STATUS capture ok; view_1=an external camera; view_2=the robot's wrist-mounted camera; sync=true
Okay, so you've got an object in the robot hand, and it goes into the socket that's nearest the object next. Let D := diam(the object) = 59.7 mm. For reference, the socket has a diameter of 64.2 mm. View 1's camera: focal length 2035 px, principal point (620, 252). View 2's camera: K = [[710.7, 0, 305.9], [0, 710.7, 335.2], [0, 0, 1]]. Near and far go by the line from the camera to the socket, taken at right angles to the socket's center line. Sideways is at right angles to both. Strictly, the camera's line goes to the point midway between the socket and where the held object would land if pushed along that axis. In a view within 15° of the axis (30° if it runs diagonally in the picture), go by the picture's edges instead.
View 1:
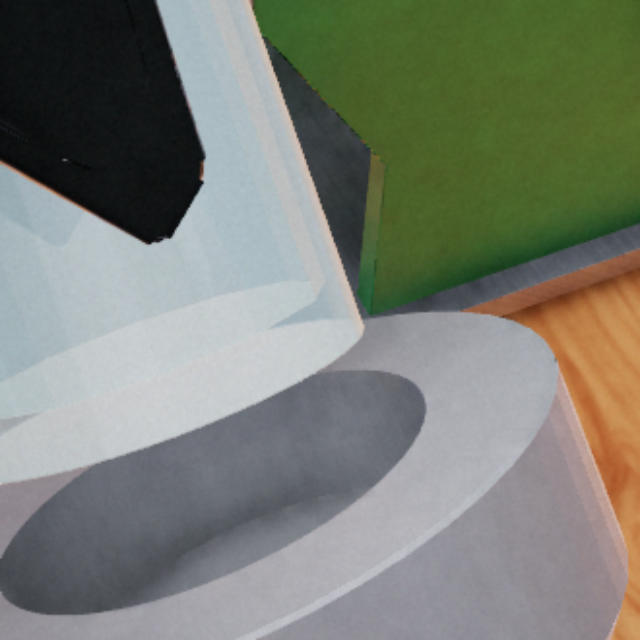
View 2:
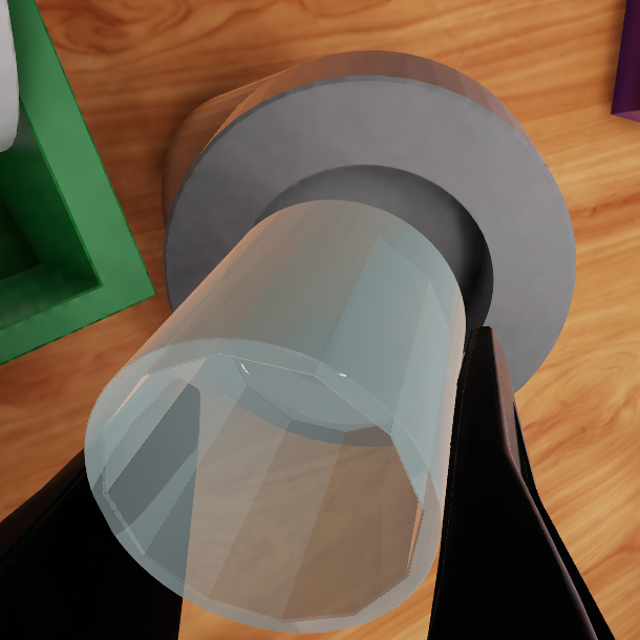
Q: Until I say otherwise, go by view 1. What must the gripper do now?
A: Tilt the object's back end 4 degrees left and 8 degrees toward the camera, pivoting on its leading end. Move the object 6 mm toward the camera. Then push it straight in.
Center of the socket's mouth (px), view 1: (213, 482)
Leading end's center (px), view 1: (164, 397)
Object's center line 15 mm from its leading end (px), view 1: (128, 299)
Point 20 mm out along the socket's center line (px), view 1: (157, 360)
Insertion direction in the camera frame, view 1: [0.32, 0.89, 0.33]
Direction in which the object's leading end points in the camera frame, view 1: [0.30, 0.93, 0.18]
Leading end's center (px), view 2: (338, 320)
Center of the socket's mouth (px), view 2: (363, 289)
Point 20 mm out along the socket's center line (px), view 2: (360, 329)
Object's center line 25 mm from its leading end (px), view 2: (313, 373)
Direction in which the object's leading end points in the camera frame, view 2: [0.25, -0.46, 0.85]
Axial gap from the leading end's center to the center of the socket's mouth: 13 mm
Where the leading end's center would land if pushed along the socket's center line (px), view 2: (341, 295)
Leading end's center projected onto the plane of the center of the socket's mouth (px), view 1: (199, 473)
